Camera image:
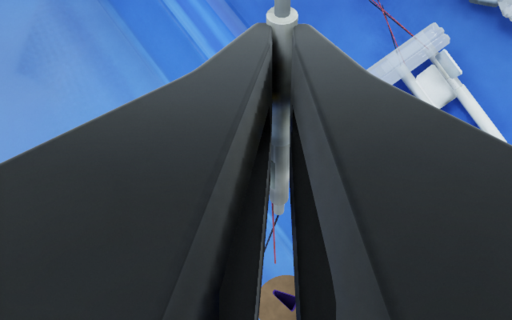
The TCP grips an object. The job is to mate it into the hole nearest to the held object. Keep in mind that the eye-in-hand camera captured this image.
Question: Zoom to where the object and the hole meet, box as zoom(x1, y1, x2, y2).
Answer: zoom(160, 130, 350, 320)
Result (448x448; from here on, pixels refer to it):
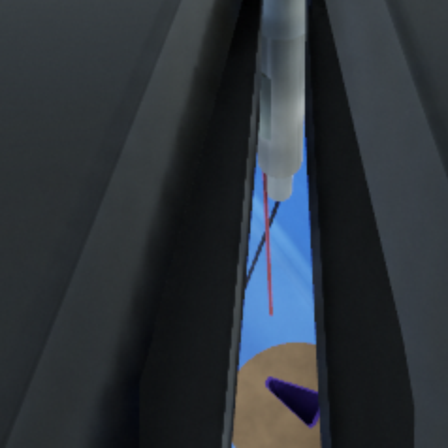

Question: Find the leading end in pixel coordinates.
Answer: (255, 308)

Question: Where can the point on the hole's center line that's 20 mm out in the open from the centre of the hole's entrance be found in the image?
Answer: (249, 308)

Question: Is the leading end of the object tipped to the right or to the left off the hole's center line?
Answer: left

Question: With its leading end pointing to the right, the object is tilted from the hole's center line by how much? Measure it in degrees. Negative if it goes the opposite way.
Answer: -11.2

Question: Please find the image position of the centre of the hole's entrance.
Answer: (290, 402)

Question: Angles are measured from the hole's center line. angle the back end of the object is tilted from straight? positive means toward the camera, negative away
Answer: +7.6°

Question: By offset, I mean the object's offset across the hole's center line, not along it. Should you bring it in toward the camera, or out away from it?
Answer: In toward the camera

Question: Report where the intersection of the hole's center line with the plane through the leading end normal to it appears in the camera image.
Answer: (271, 358)

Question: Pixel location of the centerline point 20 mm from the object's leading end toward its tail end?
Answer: (254, 210)

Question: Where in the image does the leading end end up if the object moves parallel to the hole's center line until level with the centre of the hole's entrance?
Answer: (274, 352)
